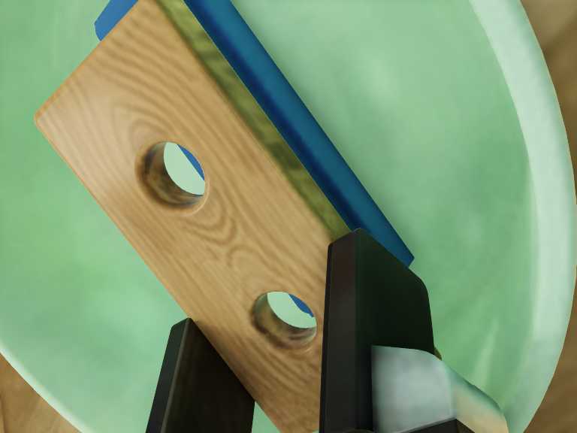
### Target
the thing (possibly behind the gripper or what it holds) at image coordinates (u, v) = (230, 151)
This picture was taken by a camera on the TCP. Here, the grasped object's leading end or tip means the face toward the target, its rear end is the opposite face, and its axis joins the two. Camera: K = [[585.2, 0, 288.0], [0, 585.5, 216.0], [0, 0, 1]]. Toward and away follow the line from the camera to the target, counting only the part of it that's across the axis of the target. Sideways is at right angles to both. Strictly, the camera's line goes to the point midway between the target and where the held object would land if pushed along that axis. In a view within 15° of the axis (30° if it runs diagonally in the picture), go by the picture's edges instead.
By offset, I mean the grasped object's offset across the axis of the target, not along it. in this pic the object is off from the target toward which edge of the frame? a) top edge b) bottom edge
b
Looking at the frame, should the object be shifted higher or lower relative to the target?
Higher
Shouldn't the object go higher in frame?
Yes
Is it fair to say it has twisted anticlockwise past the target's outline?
No
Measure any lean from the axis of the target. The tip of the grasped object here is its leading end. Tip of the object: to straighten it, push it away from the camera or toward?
Toward
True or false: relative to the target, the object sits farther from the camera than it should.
False
